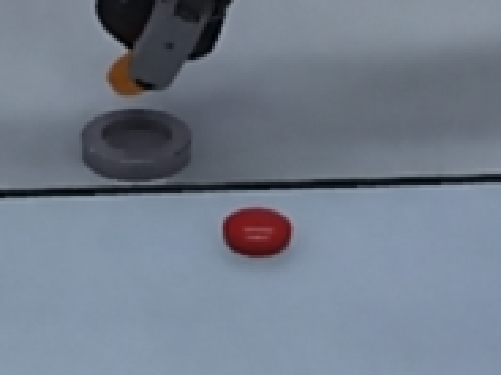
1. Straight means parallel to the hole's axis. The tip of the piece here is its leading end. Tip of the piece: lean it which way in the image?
Left

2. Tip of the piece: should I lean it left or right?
Left.

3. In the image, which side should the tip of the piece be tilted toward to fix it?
Left

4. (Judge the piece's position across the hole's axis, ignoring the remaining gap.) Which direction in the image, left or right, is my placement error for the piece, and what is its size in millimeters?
Right, 2 mm

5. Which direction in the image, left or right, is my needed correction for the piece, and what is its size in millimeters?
Left, 2 mm

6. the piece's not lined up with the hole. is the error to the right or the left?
to the right
